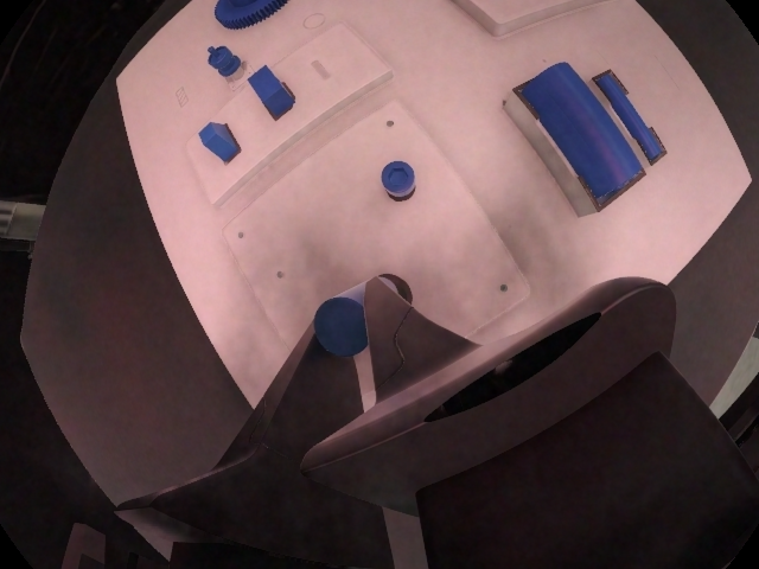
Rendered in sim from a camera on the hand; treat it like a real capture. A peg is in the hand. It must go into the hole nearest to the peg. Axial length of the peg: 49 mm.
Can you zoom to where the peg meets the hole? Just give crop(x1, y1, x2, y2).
crop(320, 250, 440, 370)
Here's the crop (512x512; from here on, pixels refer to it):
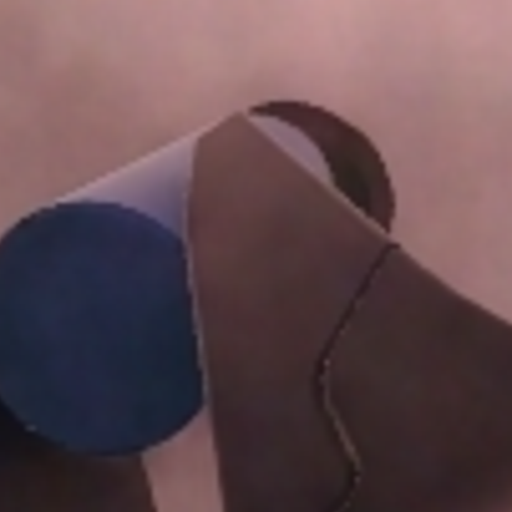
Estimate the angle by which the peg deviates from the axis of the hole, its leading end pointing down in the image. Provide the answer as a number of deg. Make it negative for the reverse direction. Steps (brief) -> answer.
Leading end at (252, 197)
30 mm back along its center line: (171, 263)
If it were straight, that would be at (192, 242)
The difference has a component of 22.4 px down in the image
At about 13.47 px/mm, that's 22.4 / 13.47 = 1.7 mm
Its tail end leans asin(1.7 / 30) = 3° that way, so its leading end points up in the image
Answer: -3
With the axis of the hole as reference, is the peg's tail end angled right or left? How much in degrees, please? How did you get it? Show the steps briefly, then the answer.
Leading end at (252, 197)
30 mm back along its center line: (171, 263)
If it were straight, that would be at (192, 242)
The difference has a component of 21.0 px left
At about 13.37 px/mm, that's 21.0 / 13.37 = 1.6 mm
Its tail end leans asin(1.6 / 30) = 3° that way, so its leading end points right
Answer: left, 3 degrees
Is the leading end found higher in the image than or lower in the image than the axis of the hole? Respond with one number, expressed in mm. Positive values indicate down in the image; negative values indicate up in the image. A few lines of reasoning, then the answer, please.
Leading end at (252, 197), hole at (287, 209)
Gap along the axis ≈ 9.0 mm
Pushed straight in, it lands at (266, 187)
Its miss has a component of 21.2 px up in the image
Scale that way ≈ 9.74 px/mm
Offset = 21.2 / 9.74 = 2.2 mm
Answer: -2.2
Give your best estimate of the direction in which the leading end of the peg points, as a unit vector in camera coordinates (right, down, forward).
[0.20, -0.13, 0.97]
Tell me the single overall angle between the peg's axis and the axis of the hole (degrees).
4 degrees
